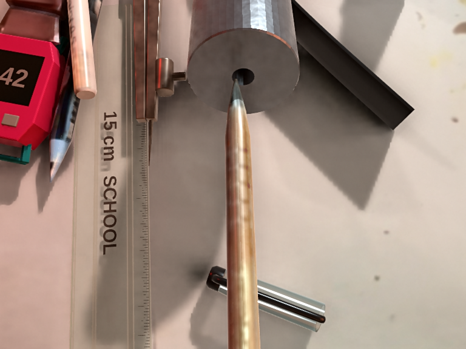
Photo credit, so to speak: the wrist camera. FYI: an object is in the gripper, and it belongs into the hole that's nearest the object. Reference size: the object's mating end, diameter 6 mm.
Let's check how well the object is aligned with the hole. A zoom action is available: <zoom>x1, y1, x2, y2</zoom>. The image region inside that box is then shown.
<zoom>170, 60, 290, 180</zoom>
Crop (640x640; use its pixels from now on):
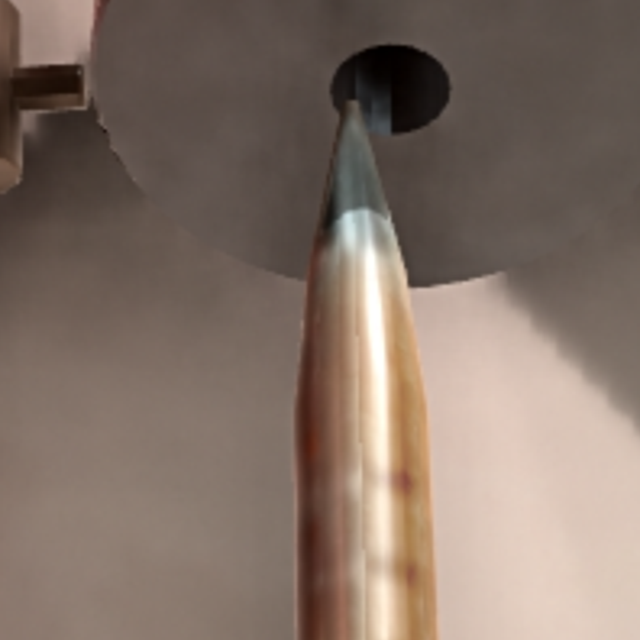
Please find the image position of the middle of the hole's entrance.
(390, 90)
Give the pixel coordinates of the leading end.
(350, 105)
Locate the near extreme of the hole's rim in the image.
(390, 43)
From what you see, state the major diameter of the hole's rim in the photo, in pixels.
120 px
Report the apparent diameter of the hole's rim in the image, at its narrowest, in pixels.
90 px
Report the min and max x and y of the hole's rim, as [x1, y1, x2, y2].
[330, 44, 450, 134]
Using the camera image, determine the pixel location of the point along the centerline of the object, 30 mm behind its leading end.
(363, 550)
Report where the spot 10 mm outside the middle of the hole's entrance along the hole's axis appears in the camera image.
(393, 212)
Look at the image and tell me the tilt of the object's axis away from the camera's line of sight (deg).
50 degrees
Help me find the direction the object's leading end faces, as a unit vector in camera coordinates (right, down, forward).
[-0.02, -0.89, 0.45]
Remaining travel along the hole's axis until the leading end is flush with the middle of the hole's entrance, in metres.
0.0020 m
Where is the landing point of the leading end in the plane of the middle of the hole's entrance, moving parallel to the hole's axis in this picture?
(350, 82)
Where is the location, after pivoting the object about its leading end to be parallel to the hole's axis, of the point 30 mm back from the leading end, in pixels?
(353, 516)
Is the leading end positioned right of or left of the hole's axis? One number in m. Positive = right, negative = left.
-0.0024
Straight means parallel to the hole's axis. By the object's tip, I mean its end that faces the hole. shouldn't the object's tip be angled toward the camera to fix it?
no
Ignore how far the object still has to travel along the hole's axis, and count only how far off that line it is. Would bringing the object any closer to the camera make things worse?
Yes
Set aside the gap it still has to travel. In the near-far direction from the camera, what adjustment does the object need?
Move it farther from the camera.
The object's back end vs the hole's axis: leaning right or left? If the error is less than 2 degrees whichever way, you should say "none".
none
